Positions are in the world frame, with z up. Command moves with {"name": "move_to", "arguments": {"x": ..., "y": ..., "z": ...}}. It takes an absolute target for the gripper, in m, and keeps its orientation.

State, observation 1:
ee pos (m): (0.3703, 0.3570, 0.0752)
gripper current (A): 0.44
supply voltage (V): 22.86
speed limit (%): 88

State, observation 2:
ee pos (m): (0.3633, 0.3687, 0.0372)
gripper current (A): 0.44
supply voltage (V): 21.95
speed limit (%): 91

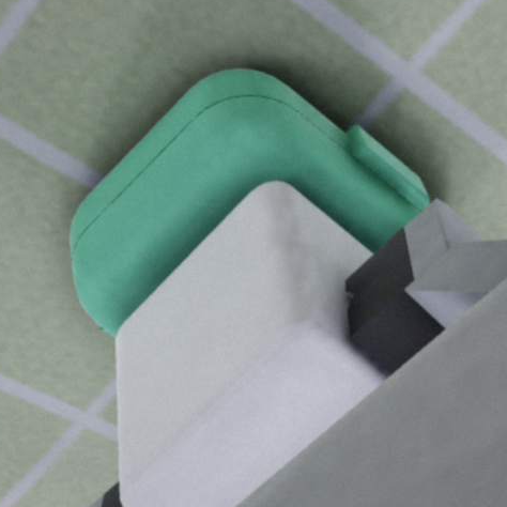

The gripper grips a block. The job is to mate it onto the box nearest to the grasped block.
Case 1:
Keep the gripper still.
{"name": "move_to", "arguments": {"x": 0.3633, "y": 0.3687, "z": 0.0372}}
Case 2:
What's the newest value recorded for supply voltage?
21.95 V
